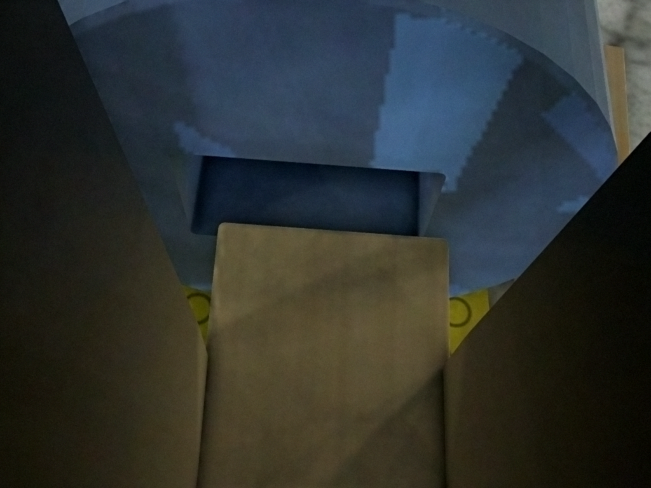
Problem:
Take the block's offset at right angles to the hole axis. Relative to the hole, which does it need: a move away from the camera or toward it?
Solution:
away
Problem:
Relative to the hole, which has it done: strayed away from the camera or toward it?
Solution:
toward
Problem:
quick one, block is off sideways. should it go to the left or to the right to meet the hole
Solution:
to the left
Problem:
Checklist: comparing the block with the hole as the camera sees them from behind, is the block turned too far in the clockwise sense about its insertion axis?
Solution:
Yes
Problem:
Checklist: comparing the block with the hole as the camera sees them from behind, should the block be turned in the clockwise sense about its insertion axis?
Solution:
No
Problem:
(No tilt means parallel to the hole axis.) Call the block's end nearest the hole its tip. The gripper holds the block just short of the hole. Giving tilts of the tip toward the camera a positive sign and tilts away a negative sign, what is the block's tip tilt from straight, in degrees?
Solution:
+5°
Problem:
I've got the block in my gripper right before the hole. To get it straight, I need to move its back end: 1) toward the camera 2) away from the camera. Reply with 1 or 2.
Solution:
1
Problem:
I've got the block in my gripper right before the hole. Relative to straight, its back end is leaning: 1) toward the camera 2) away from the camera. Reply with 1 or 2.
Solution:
2
